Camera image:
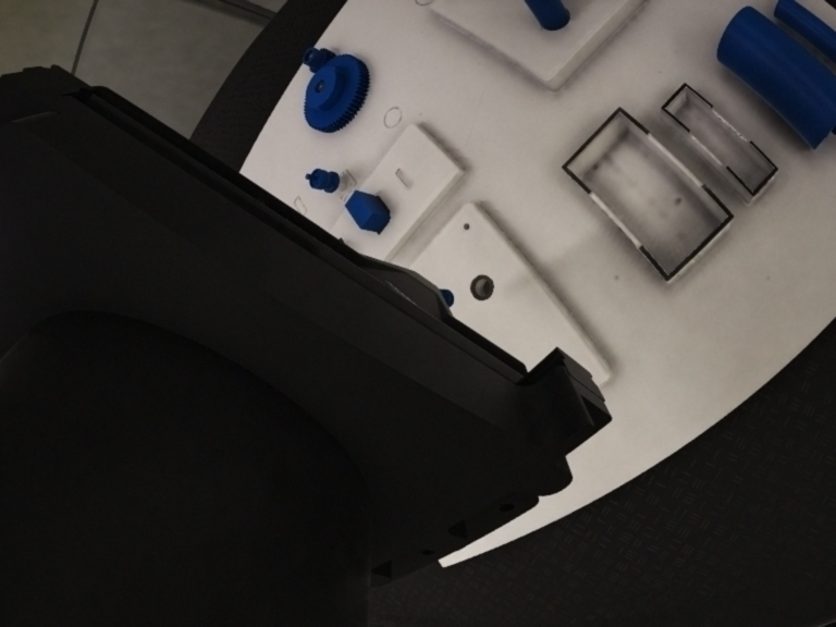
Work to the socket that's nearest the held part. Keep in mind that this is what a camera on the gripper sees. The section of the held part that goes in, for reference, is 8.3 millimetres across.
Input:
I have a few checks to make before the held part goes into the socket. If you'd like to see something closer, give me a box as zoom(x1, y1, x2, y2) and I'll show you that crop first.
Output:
zoom(420, 230, 530, 340)
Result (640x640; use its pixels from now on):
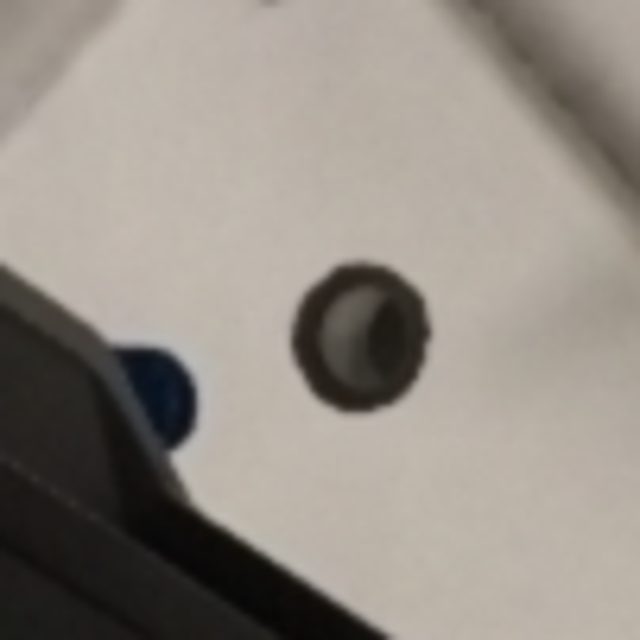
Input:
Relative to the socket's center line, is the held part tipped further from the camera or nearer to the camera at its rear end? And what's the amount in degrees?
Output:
Unclear from this view: somewhere between 10° nearer and 23° further. I'd look again from closer, or from another side.
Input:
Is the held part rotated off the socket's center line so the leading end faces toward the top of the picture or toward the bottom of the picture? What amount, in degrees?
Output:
Can't tell exactly from this view: probably between 5° up and 28° down. I'd look again from closer, or from another side.
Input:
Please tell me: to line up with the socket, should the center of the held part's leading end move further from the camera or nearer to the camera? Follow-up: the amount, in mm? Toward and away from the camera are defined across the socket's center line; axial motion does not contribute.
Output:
0.5 mm further
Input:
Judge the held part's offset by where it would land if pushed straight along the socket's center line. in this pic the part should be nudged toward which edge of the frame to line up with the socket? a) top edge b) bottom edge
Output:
a
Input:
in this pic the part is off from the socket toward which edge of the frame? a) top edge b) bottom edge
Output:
b
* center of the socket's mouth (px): [360, 337]
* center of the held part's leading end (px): [146, 403]
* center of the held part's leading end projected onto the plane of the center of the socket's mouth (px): [363, 402]
